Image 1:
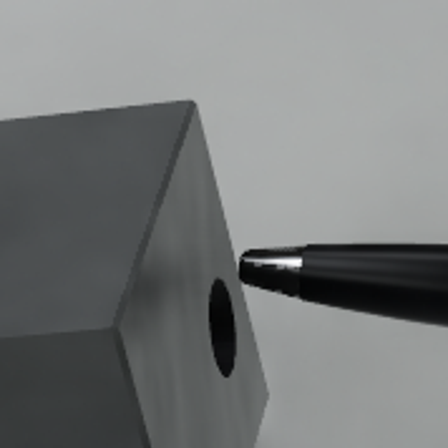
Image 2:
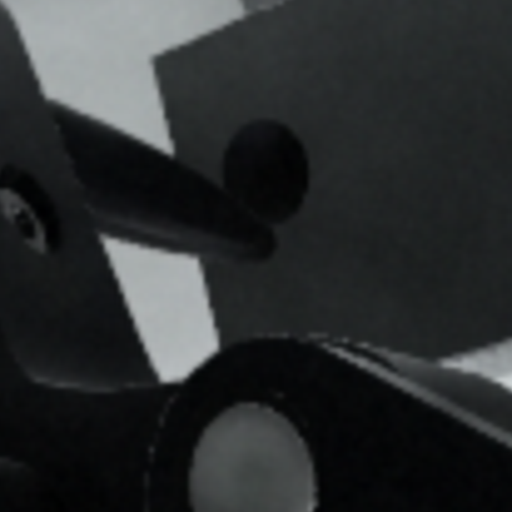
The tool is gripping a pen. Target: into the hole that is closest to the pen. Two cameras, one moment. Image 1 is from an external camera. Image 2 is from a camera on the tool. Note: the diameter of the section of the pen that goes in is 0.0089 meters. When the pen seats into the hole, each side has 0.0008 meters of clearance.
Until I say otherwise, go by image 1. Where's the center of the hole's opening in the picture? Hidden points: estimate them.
(222, 327)
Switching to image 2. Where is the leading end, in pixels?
(263, 243)
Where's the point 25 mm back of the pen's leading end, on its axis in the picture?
(121, 186)
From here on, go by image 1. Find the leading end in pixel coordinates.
(240, 266)
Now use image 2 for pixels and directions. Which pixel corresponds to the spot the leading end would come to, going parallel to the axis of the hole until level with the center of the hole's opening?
(282, 243)
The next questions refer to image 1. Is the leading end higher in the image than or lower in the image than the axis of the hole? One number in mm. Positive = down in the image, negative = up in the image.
-6.1
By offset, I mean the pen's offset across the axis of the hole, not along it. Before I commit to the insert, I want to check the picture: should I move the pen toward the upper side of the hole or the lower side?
Move it toward the lower side in the picture.
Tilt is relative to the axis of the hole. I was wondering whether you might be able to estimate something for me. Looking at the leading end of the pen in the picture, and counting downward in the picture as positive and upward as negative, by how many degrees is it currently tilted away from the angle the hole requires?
-10.6°
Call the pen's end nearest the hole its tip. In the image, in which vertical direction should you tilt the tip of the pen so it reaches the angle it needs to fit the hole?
Down
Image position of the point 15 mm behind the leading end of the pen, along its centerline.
(383, 280)
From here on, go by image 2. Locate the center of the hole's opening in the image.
(264, 172)
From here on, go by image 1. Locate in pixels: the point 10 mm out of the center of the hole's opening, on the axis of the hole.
(316, 319)
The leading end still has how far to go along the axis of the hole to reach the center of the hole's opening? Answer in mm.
3.5 mm
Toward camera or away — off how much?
3.5 mm toward the camera.
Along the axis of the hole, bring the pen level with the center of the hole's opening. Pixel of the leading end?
(208, 269)
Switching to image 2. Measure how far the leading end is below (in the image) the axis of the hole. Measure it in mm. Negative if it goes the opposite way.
6.7
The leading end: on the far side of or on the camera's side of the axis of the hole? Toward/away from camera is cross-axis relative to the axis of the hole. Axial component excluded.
camera's side
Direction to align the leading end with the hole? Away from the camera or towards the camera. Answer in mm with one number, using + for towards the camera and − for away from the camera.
-2.0
